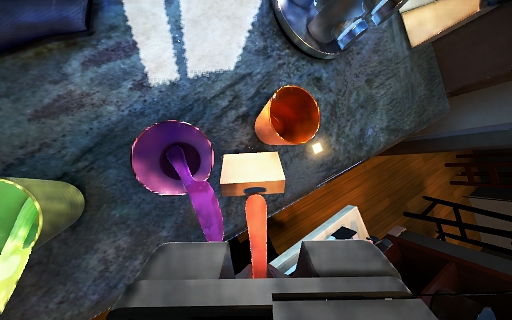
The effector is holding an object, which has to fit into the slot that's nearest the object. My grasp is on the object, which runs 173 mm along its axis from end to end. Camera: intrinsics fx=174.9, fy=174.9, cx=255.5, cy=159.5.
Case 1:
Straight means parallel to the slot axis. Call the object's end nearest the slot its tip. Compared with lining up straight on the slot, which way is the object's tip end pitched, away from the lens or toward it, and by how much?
Toward the lens, 8°
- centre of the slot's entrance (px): [254, 189]
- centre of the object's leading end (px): [255, 195]
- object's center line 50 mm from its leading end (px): [258, 241]
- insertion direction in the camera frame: [-0.06, -0.59, 0.80]
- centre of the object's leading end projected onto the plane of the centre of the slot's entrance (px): [255, 189]
